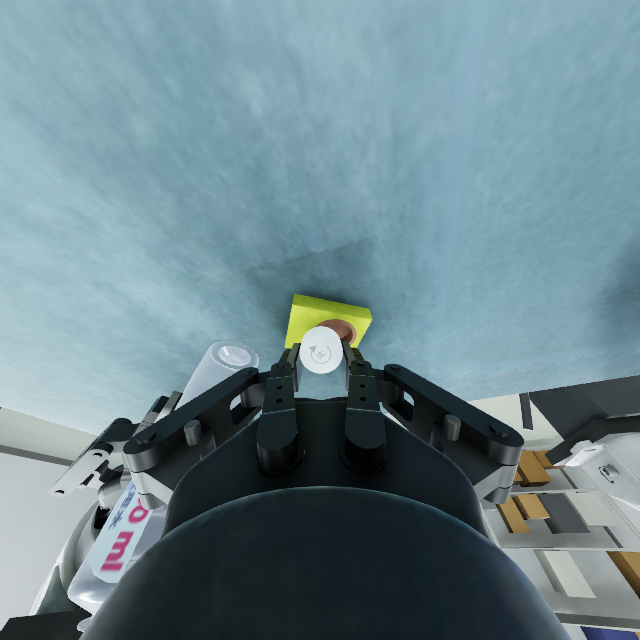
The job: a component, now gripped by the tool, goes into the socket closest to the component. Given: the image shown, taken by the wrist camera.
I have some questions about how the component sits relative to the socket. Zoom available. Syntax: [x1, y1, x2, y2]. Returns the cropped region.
[260, 290, 370, 400]
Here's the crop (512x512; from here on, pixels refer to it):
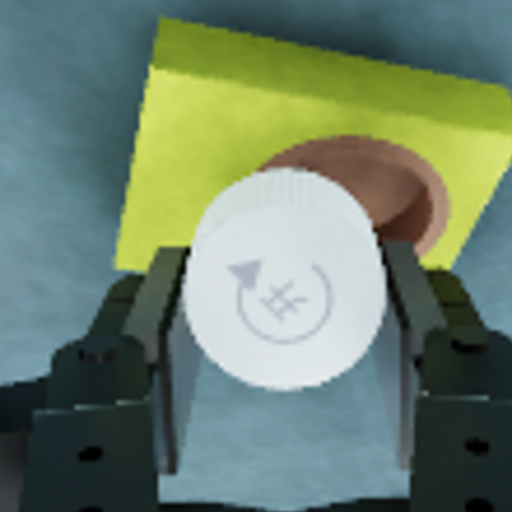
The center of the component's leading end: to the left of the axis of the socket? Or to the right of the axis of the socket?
left
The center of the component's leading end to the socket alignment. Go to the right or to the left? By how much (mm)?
right, 10.7 mm
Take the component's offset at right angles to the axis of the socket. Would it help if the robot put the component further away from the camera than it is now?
Yes
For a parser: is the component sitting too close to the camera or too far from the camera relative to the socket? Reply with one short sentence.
It is too close to the camera.
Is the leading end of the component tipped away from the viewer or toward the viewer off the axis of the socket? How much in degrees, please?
away, 28 degrees
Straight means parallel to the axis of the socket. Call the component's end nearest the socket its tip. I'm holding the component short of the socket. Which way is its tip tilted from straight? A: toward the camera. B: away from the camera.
B
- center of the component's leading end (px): (284, 256)
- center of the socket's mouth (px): (343, 215)
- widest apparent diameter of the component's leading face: 183 px
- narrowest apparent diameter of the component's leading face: 172 px
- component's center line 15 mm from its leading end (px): (284, 290)
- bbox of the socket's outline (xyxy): [255, 149, 432, 273]
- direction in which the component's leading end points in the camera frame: [0.01, -0.22, 0.97]
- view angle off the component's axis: 20 degrees
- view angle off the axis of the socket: 46 degrees
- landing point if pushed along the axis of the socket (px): (284, 209)
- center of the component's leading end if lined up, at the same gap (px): (346, 263)
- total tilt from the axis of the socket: 28 degrees
